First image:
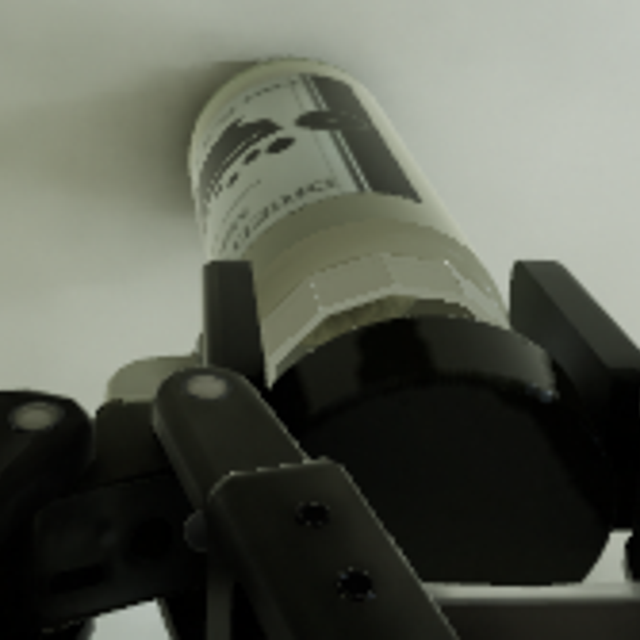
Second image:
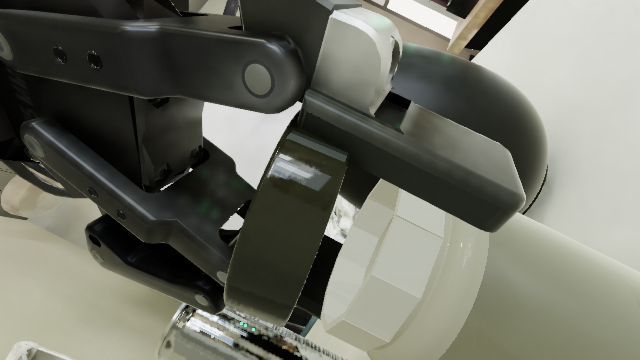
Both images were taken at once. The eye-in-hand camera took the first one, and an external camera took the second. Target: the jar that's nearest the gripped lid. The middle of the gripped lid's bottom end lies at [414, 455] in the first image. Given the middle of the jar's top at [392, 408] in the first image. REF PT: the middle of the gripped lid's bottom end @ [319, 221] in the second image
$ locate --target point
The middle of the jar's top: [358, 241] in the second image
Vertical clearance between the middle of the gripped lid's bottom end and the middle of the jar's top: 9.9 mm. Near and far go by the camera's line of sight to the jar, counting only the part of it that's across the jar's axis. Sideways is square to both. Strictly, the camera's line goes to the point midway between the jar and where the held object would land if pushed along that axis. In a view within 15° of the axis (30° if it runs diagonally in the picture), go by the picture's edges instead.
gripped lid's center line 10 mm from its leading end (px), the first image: [430, 515]
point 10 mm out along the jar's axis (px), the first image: [411, 456]
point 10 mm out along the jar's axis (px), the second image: [318, 221]
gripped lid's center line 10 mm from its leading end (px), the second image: [277, 205]
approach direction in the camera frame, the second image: [0.90, 0.44, -0.01]
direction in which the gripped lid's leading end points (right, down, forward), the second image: [0.94, 0.35, 0.01]
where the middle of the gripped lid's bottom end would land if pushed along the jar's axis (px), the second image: [359, 241]
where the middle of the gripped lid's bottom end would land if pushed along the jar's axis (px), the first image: [394, 408]
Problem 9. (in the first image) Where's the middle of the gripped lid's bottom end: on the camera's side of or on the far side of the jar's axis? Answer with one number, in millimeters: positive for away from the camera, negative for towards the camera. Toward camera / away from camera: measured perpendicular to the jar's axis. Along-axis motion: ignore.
+0.3
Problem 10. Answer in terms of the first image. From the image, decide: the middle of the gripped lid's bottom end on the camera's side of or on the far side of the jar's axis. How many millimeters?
far side, 0.3 mm
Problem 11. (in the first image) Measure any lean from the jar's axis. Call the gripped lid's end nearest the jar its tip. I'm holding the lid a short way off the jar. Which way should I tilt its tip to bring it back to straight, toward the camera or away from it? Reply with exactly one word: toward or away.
away
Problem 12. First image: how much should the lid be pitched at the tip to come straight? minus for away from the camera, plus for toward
-2.3°
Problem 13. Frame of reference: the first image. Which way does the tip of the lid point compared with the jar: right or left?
Right
